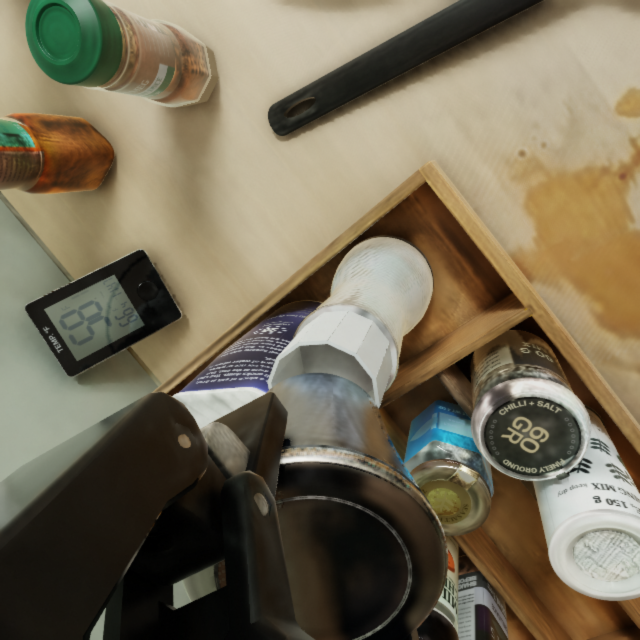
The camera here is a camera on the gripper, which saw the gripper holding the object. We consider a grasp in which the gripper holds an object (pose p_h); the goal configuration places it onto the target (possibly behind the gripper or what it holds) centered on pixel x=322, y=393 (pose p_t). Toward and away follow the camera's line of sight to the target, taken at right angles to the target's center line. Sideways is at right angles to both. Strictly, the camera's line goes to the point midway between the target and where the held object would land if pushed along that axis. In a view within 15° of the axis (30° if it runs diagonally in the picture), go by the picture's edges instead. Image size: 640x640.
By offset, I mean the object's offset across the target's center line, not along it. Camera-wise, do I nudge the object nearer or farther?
nearer
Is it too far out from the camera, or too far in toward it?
Too far out from the camera, 11.2 mm.
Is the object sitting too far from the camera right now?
Yes
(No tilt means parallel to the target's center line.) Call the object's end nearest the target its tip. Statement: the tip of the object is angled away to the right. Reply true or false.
false
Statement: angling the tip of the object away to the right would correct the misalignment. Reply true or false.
true
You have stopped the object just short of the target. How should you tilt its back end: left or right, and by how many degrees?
Left, 13°
